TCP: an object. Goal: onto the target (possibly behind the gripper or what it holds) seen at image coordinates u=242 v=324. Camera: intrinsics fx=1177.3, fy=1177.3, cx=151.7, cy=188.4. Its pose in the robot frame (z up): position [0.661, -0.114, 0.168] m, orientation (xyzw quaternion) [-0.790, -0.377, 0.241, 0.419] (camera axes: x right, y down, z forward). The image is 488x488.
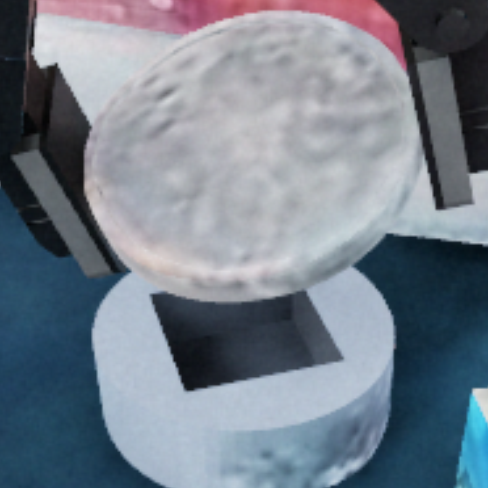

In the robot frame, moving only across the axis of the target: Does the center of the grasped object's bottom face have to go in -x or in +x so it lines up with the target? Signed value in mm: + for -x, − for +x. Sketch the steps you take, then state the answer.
Move right ≈ -2.7 mm, along [0.64, 0.77, 0.00]
Move away from the camera ≈ -0.6 mm, along [-0.77, 0.64, 0.00]
x: -2.7 × 0.64 + -0.6 × -0.77 = -1.3 mm
Final answer: 1.3

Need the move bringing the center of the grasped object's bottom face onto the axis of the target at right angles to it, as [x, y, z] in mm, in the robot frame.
[-1.3, -2.5, 0.0]

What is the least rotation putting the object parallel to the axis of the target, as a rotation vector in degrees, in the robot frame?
[-24, -6, 0]

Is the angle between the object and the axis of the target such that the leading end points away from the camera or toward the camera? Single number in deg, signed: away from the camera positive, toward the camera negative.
20

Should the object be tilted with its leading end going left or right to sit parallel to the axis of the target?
Left
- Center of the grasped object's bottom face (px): (252, 159)
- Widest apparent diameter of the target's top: 300 px
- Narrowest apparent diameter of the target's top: 191 px
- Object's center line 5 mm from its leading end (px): (245, 142)
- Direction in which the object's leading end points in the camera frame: [0.31, 0.58, 0.75]
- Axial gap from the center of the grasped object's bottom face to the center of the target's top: 37.4 mm
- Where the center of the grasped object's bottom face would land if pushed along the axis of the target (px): (255, 322)
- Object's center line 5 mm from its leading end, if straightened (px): (251, 135)
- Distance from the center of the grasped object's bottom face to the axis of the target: 2.8 mm
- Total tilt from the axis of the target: 24 deg
